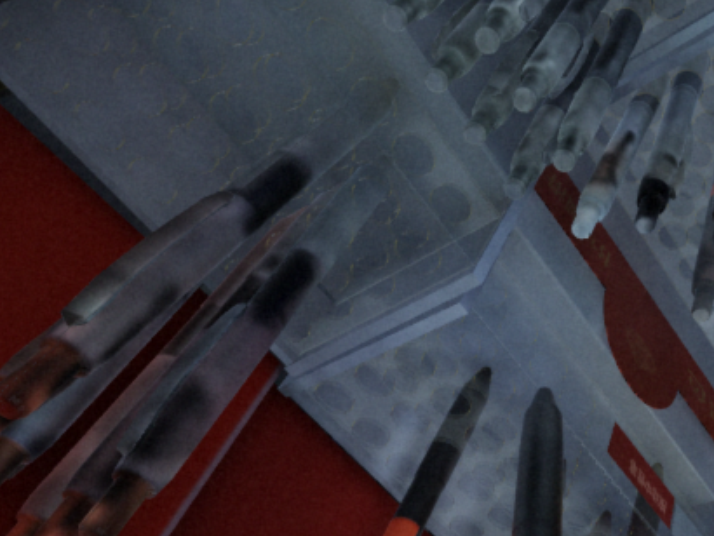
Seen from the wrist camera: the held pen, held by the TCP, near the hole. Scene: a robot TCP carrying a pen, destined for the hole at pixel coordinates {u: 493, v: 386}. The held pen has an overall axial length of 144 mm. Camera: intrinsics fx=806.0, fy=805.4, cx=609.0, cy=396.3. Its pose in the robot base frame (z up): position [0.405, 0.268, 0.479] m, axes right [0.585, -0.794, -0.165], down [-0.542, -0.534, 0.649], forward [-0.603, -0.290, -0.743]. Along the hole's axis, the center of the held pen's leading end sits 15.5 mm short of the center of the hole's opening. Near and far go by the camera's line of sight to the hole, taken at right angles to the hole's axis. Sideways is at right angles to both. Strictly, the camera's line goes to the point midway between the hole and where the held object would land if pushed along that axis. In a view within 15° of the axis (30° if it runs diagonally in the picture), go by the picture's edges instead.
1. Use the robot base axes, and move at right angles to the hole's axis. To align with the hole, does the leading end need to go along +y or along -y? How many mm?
7.8 mm +y

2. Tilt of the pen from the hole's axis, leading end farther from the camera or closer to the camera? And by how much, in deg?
12° farther

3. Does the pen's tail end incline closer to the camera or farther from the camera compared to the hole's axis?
Closer

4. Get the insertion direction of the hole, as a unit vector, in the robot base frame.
[0.00, 0.00, -1.00]

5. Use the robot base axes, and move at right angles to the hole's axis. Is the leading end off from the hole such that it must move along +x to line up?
No

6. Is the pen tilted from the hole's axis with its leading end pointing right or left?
Left

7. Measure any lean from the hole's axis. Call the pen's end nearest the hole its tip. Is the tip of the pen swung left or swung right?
It's swung left.

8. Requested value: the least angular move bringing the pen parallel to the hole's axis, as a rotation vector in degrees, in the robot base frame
[-5, -13, 0]

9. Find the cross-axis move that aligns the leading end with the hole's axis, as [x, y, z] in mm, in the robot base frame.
[-23.3, 7.8, 0.0]

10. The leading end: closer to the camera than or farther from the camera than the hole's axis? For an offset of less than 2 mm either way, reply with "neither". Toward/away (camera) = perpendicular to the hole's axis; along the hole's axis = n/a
Closer

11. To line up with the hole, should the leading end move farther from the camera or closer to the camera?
Farther

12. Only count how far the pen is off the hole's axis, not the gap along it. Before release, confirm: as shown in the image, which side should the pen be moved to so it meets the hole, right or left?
Left

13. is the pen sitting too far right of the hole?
yes

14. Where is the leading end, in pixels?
(544, 390)

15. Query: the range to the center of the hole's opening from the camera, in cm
24.5 cm

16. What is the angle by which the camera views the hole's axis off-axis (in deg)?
44

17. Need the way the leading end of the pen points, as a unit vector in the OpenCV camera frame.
[-0.04, -0.55, 0.84]

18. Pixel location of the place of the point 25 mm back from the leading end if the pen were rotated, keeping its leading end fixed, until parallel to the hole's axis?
(521, 455)

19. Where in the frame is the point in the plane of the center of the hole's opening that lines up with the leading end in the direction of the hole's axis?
(556, 356)

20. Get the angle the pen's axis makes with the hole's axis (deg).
14
